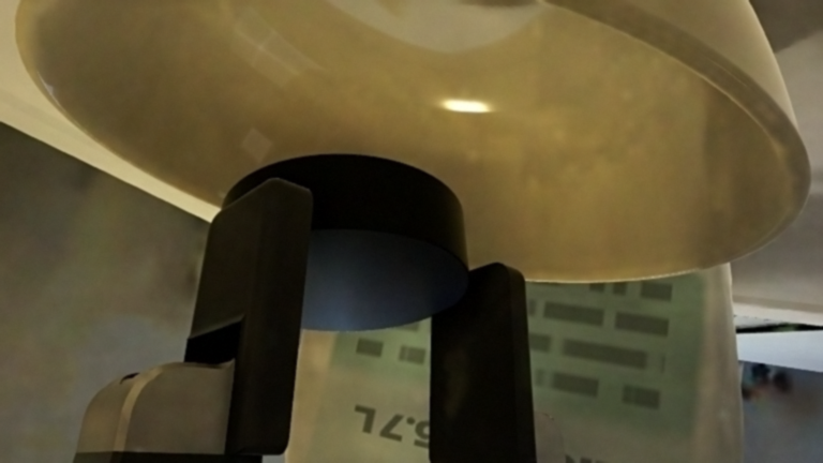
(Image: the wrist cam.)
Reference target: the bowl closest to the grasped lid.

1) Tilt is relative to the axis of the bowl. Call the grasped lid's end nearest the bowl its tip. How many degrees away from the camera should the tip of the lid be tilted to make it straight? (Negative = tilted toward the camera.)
-16°
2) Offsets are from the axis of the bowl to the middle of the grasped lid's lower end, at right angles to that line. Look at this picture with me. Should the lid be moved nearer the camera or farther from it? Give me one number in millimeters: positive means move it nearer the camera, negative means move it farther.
+1.7 mm
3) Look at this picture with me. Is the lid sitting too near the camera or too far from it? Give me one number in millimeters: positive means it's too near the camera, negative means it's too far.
-1.7 mm
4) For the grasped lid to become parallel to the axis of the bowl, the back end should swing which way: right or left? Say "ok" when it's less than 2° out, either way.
Left
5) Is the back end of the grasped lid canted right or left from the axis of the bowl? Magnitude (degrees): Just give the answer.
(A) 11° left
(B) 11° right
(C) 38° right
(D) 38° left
B
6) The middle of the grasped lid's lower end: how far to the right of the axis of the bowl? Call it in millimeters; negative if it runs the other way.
-8.9
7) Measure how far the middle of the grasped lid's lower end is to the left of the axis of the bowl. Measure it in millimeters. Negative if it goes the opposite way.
8.9
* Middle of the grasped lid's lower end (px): x=345, y=224
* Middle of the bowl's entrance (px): x=396, y=192
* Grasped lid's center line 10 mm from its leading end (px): x=344, y=268
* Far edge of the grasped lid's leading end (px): x=342, y=274
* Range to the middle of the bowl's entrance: 12.0 cm
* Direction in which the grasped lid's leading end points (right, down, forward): [-0.04, -0.87, 0.49]
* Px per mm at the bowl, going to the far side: 1.5
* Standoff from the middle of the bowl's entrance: 8.8 mm
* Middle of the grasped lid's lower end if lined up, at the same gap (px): x=387, y=232
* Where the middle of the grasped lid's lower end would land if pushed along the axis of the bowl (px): x=354, y=184
